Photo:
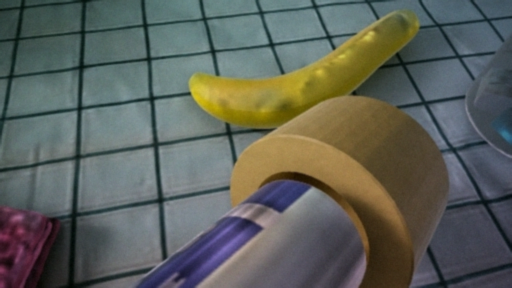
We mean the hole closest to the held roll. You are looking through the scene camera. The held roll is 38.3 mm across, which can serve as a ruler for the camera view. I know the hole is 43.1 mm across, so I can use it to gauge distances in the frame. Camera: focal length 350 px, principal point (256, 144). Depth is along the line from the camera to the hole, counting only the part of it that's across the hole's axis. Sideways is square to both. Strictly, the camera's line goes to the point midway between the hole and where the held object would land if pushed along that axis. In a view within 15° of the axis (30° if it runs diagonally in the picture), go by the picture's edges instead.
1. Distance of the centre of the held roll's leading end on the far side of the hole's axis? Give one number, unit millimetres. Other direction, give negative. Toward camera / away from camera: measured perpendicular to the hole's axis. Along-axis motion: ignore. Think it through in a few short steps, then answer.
Leading end at (308, 233), hole at (305, 230)
Gap along the axis ≈ 8.3 mm
Pushed straight in, it lands at (321, 218)
Its miss has a component of 19.6 px nearer to the camera
Scale that way ≈ 2.12 px/mm
Offset = 19.6 / 2.12 = 9.2 mm
=> -9.2

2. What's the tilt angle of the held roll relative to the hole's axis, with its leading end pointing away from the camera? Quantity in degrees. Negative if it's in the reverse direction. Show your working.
If it were straight, the held roll would be seen about 48° from end-on
It's seen about 49° from end-on
Its rear end leans 49 - 48 = 1° further from the camera, so its leading end points nearer to the camera
=> -1
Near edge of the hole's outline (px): (339, 194)
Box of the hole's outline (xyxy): [254, 171, 369, 285]
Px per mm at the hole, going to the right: 3.1
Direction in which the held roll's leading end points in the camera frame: [0.62, -0.38, 0.68]
